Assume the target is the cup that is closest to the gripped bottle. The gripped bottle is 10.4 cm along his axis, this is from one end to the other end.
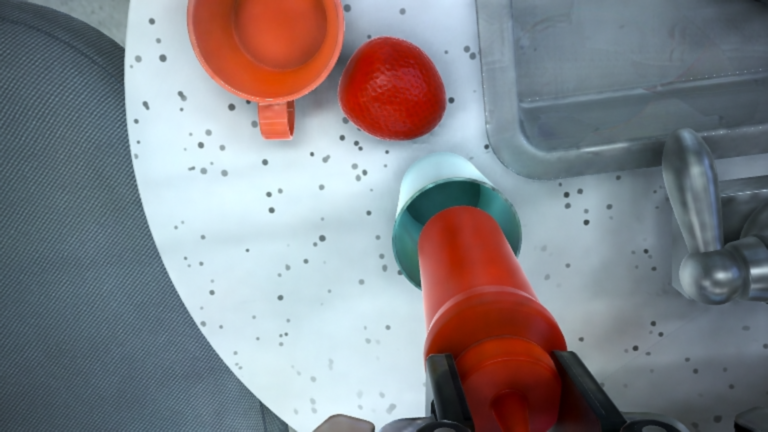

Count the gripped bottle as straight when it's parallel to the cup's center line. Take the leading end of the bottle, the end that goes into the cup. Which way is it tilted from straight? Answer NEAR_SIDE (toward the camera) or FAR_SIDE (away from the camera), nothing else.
NEAR_SIDE
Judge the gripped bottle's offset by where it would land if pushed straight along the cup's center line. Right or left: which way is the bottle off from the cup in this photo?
It's off to the right.
